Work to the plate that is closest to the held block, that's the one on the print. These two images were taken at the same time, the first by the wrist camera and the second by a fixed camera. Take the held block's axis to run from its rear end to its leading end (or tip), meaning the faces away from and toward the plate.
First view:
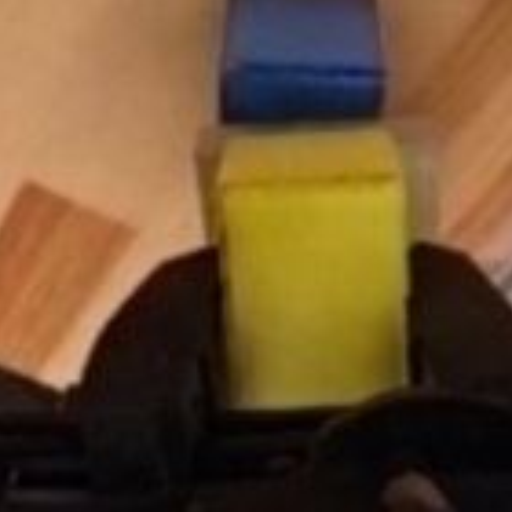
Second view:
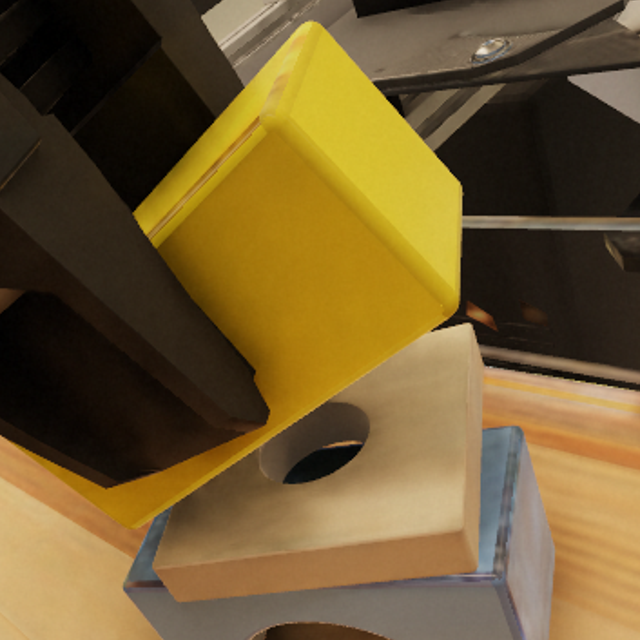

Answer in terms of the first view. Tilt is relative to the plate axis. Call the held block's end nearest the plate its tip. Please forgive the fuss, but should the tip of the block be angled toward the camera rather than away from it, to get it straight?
Yes
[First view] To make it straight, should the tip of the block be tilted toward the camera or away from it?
The tip should be tilted 23° toward the camera.
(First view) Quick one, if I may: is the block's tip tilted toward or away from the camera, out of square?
Away
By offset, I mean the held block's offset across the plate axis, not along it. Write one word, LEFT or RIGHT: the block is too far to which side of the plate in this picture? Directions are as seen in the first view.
LEFT
